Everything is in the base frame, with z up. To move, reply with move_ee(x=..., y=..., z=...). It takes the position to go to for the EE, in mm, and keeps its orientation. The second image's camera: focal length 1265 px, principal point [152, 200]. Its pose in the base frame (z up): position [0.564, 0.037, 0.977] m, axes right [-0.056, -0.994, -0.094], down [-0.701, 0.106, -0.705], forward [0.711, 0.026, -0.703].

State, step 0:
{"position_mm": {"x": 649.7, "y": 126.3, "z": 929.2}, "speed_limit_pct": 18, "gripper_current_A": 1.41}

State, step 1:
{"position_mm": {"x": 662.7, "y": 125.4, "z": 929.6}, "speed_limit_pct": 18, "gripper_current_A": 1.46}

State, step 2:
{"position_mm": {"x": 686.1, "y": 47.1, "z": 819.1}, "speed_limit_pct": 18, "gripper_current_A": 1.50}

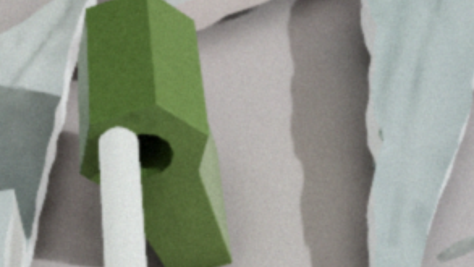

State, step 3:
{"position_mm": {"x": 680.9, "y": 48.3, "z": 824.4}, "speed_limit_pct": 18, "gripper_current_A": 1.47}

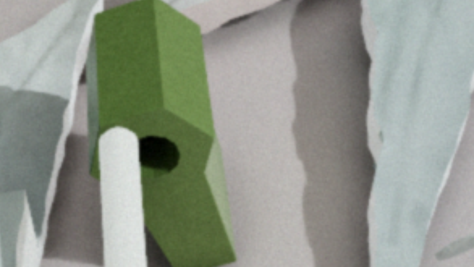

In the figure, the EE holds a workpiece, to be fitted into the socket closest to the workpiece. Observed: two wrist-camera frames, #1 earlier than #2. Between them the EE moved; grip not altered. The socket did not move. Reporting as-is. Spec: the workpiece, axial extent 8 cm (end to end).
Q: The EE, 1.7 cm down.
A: move_ee(x=680.9, y=48.3, z=807.4)

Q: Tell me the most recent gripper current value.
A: 1.47 A

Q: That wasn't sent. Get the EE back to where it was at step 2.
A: move_ee(x=686.1, y=47.1, z=819.1)
